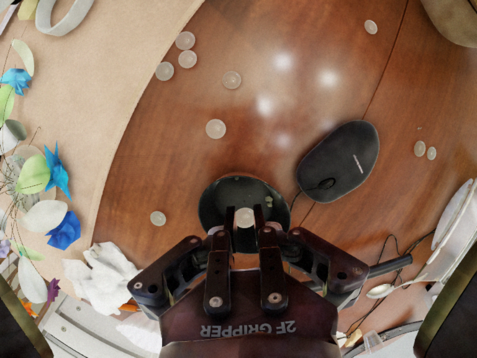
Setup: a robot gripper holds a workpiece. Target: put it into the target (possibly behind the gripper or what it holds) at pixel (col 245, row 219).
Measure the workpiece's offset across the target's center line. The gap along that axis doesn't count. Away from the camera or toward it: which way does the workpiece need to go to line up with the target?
away

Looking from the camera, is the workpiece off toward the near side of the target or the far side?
Near side
